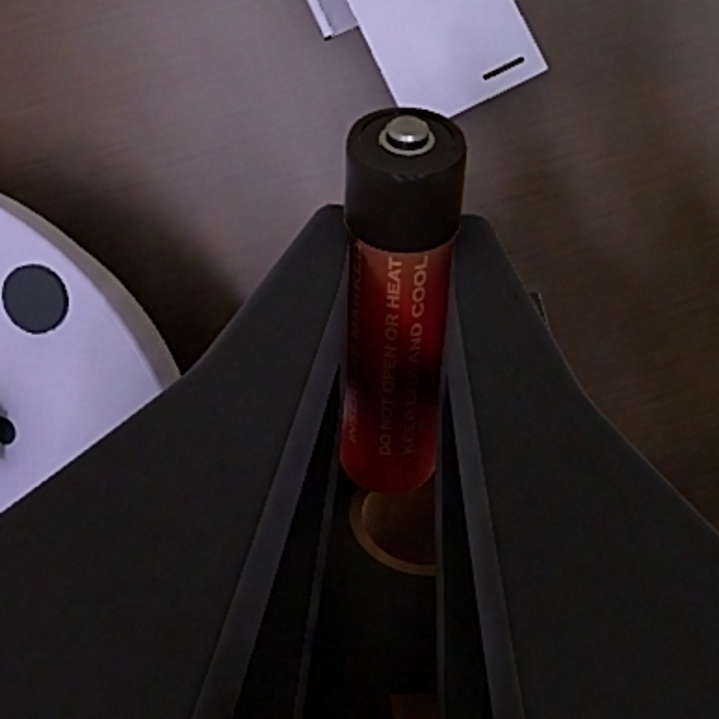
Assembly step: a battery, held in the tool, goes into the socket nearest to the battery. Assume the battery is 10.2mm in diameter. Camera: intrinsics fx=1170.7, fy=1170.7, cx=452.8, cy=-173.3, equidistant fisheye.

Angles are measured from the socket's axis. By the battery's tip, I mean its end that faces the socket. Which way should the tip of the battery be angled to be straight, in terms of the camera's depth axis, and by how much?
Toward the camera, 2°
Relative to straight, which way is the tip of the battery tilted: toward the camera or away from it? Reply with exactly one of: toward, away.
away
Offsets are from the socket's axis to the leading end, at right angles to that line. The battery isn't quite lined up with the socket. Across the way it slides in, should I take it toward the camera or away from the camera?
toward
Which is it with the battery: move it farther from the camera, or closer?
Move it closer to the camera, 6 mm.
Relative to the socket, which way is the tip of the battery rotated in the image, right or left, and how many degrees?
Right, 6 degrees
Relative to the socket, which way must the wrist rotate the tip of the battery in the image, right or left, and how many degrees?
Left, 6 degrees
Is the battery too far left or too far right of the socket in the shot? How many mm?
Left, 5 mm
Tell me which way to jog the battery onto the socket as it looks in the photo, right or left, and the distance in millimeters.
Right, 5 millimeters
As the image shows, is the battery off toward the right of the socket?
No
